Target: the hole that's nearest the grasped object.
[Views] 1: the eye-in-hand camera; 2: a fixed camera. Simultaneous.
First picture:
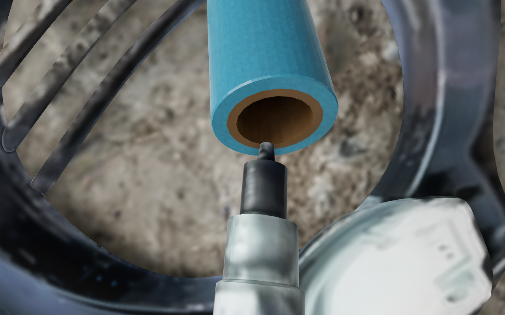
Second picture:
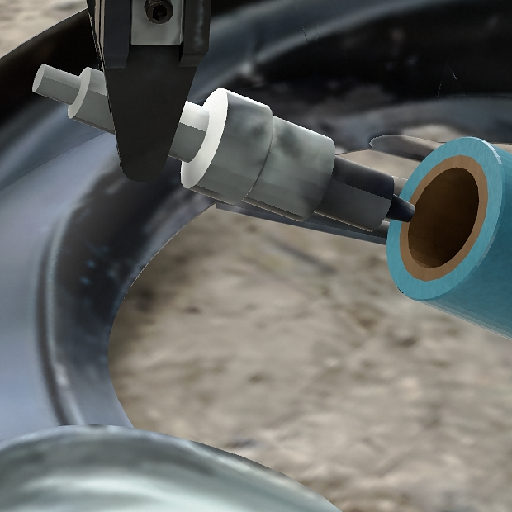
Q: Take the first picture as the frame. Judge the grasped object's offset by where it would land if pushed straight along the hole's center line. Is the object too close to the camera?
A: No.

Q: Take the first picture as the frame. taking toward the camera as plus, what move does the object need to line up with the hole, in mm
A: +2.8 mm

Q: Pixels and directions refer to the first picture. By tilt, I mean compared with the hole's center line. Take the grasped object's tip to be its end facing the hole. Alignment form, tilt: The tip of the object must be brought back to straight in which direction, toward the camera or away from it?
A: The tip must be brought back 5° away from the camera.

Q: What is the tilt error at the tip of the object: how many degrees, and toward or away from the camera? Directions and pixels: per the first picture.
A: 5° toward the camera
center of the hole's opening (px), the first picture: (274, 122)
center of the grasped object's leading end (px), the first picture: (267, 144)
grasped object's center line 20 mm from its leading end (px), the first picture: (264, 211)
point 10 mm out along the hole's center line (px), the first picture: (279, 150)
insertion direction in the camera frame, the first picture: [-0.09, -0.85, 0.53]
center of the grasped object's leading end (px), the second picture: (410, 213)
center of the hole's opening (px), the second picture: (442, 217)
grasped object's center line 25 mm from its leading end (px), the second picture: (308, 176)
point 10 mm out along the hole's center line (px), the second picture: (408, 202)
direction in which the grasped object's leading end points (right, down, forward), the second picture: [0.86, 0.31, 0.40]
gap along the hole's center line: 5.5 mm
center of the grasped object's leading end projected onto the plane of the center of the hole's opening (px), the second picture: (429, 222)
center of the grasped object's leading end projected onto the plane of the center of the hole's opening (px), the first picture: (264, 129)
